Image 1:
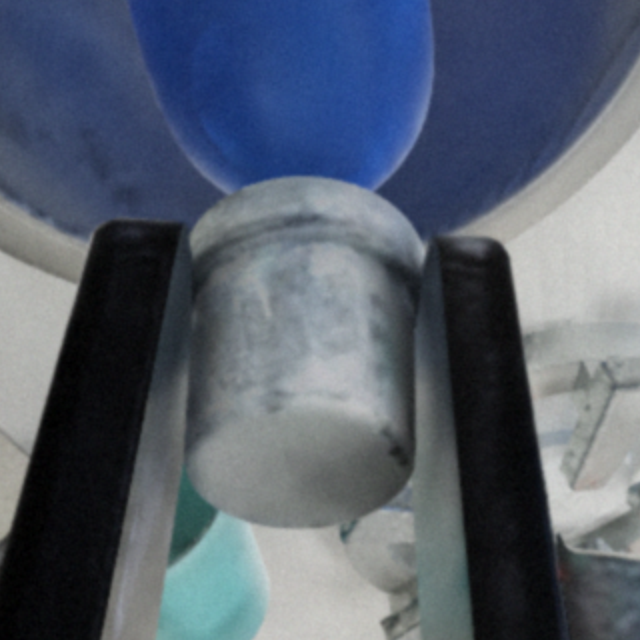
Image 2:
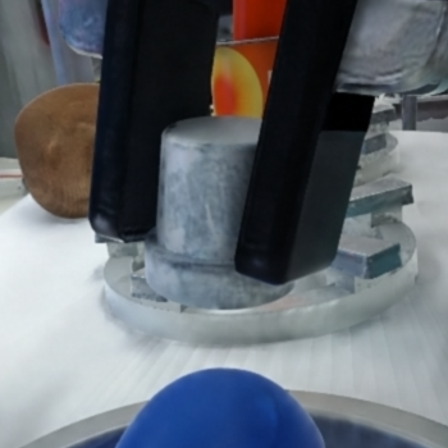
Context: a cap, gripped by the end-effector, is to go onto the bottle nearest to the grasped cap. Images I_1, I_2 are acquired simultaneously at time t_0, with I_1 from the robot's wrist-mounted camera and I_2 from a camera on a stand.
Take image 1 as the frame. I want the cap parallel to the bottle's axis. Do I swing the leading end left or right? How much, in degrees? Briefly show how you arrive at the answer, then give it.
Leading end at [305, 271]
20 mm back along its center line: [302, 428]
If it were straight, that would be at [333, 424]
The difference has a component of 31.6 px left
At about 11.61 px/mm, that's 31.6 / 11.61 = 2.7 mm
Its back end leans asin(2.7 / 20) = 8° that way, so its leading end points right
Answer: Left, 8 degrees
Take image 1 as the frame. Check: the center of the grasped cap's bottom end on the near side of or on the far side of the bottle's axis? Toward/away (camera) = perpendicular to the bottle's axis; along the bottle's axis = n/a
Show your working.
Image 1: leading end at [305, 271], bottle at [310, 137]
Image 2: leading end at [221, 275], bottle at [209, 388]
Let g be the gap along the axis, d the offset away from image 1's camera, and s the offset to the right in image 1
s ≈ -3.5 mm
In image 1 it looks 13.6 mm out along the axis: 0.54 g + 0.84 d + 0.03 s = 13.6
In image 2 it looks 18.4 mm out along the axis: 0.86 g + 0.47 d + 0.22 s = 18.4
Solving: g = 20.6 mm, d = 3.1 mm
Answer: Far side
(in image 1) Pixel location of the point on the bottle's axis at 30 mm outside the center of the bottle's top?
[349, 306]
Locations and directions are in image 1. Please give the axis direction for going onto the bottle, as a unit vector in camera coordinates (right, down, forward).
[-0.19, -0.63, 0.75]
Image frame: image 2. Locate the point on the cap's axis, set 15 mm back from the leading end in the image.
[223, 189]
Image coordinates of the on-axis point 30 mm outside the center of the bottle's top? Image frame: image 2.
[188, 229]
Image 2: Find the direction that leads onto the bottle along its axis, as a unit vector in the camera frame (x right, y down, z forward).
[0.14, 0.88, 0.44]
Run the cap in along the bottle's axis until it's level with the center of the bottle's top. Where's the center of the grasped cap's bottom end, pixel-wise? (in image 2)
[232, 382]
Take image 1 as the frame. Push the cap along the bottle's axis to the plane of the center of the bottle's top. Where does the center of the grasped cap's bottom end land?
[285, 161]
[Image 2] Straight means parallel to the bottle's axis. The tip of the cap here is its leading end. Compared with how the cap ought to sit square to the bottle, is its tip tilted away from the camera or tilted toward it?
Away from the camera
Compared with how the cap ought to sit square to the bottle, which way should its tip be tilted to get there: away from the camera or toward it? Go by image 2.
Toward it
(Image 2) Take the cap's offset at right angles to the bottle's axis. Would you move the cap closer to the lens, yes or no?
Yes
